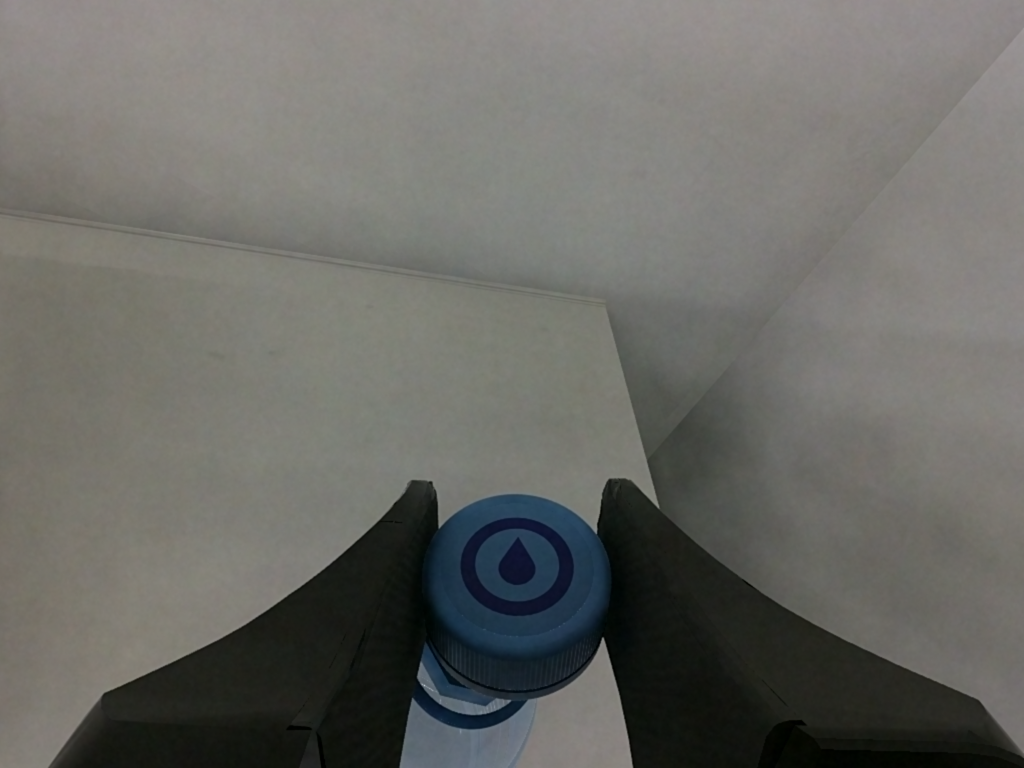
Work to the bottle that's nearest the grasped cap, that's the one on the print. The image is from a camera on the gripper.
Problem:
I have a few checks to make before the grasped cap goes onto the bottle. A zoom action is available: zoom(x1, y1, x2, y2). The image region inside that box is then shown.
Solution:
zoom(360, 468, 660, 768)
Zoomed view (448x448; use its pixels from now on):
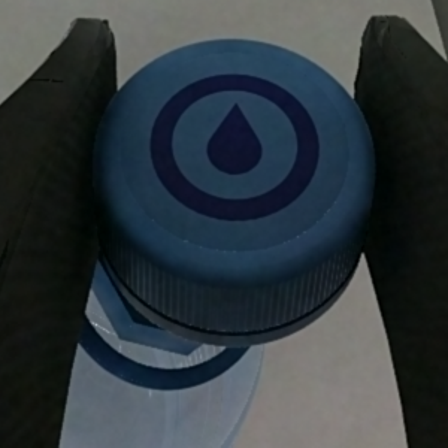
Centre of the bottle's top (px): (186, 239)
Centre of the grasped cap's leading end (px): (231, 208)
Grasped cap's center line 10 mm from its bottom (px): (233, 159)
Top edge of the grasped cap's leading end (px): (230, 97)
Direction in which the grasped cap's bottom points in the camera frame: [-0.02, 0.77, 0.63]
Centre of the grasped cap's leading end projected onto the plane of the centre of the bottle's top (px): (183, 263)
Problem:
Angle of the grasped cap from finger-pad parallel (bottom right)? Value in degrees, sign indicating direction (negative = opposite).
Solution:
1
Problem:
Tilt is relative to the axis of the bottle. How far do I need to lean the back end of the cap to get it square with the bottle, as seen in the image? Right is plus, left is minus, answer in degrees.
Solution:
14°
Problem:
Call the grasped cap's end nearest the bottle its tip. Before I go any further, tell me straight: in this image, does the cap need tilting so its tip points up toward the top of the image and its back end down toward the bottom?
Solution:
Yes
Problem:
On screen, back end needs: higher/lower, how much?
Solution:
Lower, 11°
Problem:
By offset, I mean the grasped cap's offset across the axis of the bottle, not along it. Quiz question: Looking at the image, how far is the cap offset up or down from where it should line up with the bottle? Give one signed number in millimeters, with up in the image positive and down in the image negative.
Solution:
-3 mm
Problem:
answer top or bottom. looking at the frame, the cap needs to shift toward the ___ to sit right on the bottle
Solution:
top
